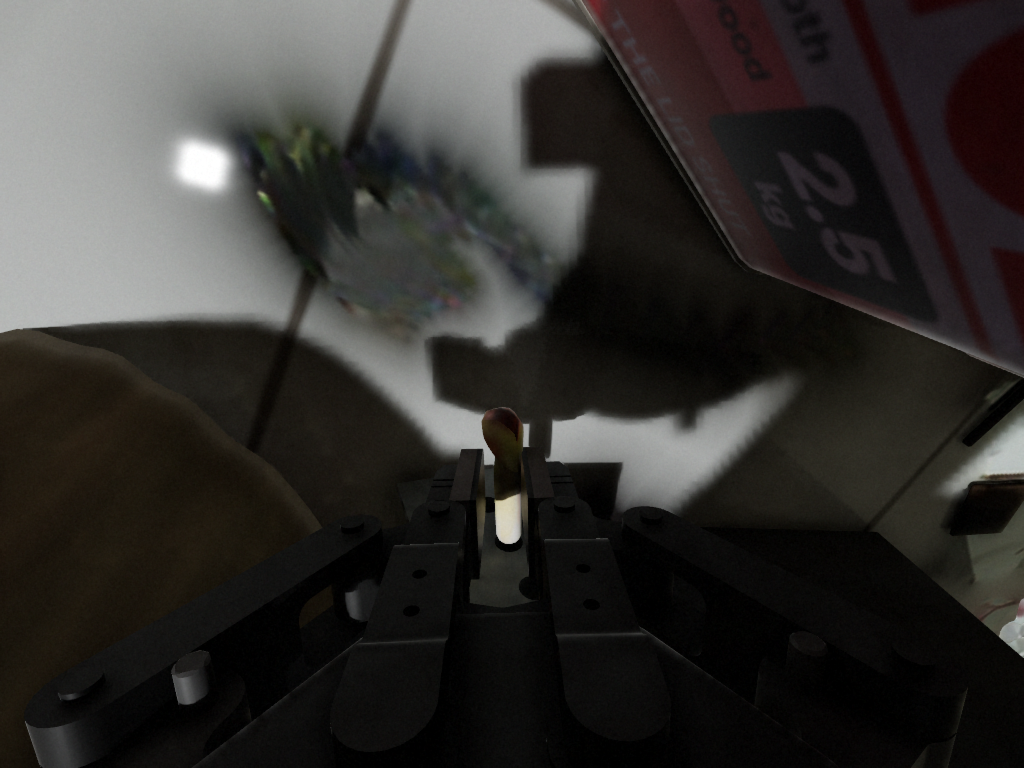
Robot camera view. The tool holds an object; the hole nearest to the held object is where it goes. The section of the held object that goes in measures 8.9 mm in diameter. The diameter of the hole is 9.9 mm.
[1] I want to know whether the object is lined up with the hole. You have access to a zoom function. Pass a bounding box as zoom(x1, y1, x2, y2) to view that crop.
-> zoom(410, 420, 560, 570)
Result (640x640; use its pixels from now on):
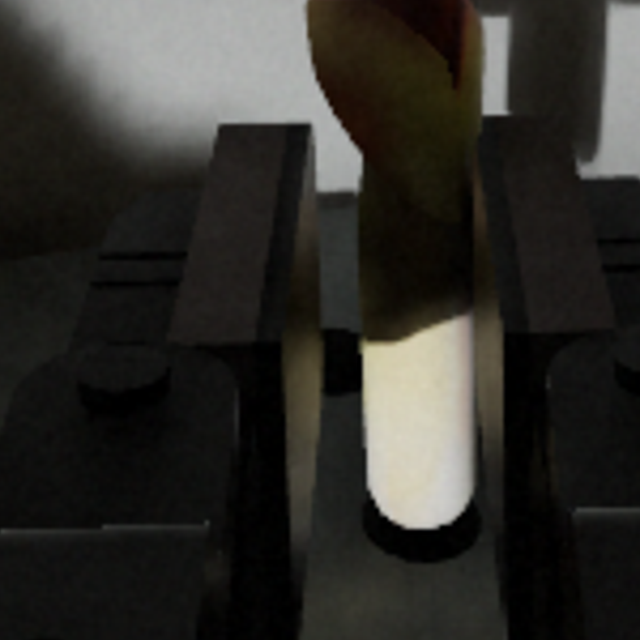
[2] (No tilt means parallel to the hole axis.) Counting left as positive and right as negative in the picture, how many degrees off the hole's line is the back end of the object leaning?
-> 4.9°
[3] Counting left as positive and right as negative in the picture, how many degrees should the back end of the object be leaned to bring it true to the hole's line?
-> -4.9°
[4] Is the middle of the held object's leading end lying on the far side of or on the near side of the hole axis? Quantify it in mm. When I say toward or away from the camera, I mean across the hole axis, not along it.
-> 1 mm to the far side
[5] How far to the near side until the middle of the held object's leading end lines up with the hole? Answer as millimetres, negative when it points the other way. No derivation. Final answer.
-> 1
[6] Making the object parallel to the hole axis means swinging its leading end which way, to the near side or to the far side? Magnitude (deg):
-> 11.5 degrees to the near side
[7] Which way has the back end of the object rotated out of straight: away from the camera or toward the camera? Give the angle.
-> Toward the camera, 11.5°
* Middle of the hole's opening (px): [421, 519]
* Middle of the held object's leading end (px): [422, 492]
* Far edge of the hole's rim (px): [425, 478]
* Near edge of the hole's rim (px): [416, 563]
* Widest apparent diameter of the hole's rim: 120 px
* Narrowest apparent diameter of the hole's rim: 83 px
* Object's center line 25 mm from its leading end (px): [416, 279]
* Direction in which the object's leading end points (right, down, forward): [0.02, 0.82, 0.58]
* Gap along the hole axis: 2 mm
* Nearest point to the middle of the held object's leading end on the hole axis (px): [423, 497]
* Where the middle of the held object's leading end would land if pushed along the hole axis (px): [420, 514]
